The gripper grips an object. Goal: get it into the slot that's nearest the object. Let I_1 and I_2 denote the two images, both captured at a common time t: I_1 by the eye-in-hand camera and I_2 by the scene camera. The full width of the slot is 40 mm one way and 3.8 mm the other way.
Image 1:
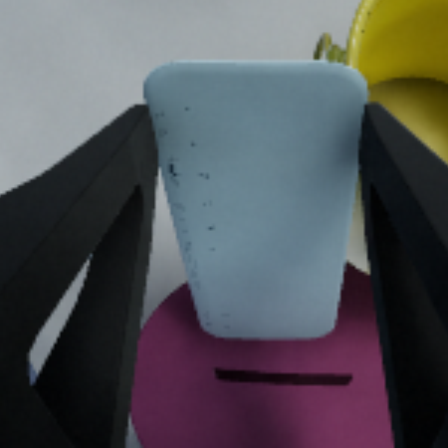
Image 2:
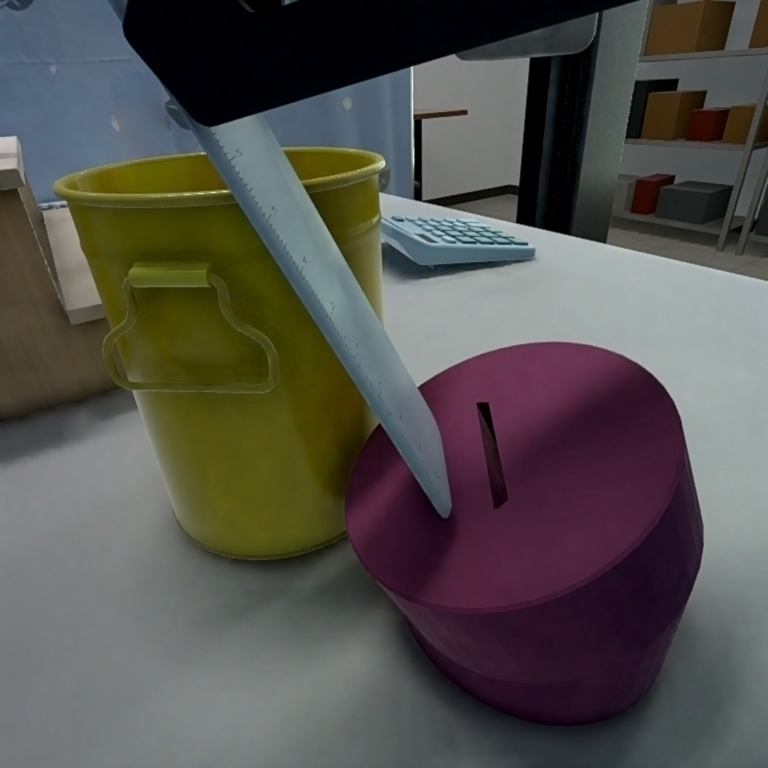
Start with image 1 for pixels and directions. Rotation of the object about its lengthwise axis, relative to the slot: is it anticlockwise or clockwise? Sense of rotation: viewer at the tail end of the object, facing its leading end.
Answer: Anticlockwise

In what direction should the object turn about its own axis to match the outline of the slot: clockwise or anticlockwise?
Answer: Clockwise

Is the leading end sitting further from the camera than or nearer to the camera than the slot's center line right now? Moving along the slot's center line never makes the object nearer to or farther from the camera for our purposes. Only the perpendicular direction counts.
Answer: Further

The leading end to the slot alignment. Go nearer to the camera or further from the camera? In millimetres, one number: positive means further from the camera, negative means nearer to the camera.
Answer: -13.6

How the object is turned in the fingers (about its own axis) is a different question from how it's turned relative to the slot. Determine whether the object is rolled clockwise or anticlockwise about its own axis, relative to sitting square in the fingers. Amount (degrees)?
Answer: 1° clockwise

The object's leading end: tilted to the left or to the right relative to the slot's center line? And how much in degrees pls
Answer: 1° left
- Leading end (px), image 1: [268, 338]
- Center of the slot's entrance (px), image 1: [282, 378]
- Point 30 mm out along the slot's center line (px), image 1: [279, 345]
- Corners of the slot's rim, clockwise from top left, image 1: [213, 368], [352, 374], [352, 386], [211, 379]
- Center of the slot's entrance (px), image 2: [490, 448]
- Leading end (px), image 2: [445, 473]
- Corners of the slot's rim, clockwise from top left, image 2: [476, 403], [488, 399], [509, 505], [494, 509]
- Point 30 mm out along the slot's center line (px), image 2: [447, 363]
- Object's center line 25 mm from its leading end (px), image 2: [405, 406]
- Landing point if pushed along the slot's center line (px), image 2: [446, 475]
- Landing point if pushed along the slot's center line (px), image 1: [268, 339]
